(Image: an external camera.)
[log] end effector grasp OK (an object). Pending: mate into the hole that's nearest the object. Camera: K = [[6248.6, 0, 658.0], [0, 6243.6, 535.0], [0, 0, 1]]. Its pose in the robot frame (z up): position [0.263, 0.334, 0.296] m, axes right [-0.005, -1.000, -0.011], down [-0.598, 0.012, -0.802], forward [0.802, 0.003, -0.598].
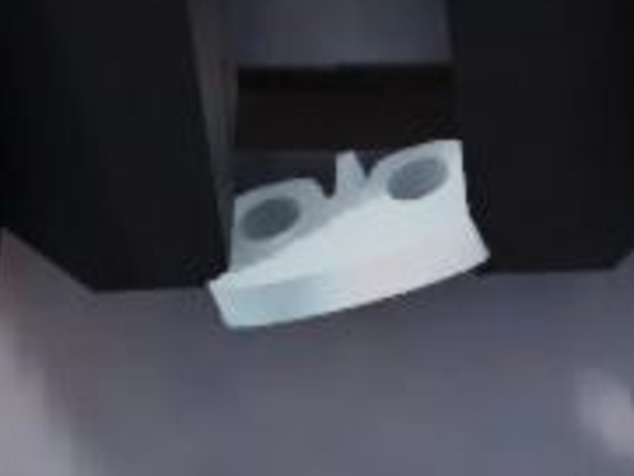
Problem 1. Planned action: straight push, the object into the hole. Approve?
Not yet. Swing the object's tail end 3° toward the viewer, pivoting on its leading end. Roll it 17° clockwise, as seen from its tail end. Shift the object 2 mm to the right. Then push it straight in.

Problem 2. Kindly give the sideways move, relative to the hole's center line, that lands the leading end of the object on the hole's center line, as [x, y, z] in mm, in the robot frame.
[0.0, -2.1, -0.2]

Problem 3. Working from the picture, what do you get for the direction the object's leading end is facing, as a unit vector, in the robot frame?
[1.00, -0.01, 0.06]

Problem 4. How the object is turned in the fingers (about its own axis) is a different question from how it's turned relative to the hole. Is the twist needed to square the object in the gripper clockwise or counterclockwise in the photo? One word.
clockwise

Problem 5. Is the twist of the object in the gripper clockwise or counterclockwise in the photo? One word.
counterclockwise
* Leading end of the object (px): (355, 171)
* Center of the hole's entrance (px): (390, 107)
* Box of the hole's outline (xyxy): [226, 62, 552, 151]
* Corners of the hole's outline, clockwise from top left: (226, 66), (550, 62), (552, 147), (231, 151)
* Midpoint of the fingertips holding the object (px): (352, 225)

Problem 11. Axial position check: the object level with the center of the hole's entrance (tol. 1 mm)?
No
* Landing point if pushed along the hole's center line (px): (359, 105)
